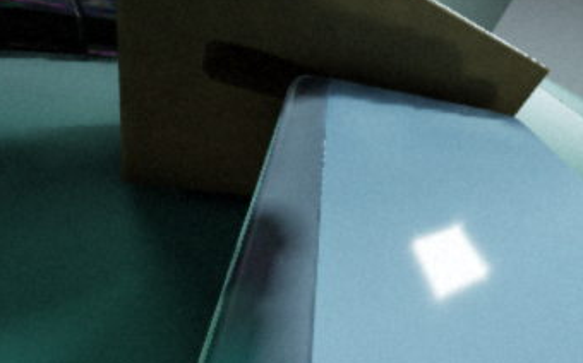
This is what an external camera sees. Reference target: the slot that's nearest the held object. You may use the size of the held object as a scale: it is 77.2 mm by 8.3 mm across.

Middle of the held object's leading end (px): (418, 103)
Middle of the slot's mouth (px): (362, 104)
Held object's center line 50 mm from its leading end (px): (486, 234)
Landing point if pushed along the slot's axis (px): (418, 102)
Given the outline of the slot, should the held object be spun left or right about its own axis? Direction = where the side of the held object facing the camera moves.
Right
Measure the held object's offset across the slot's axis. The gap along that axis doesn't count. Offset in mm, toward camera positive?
-6 mm
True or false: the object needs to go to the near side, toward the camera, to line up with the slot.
True
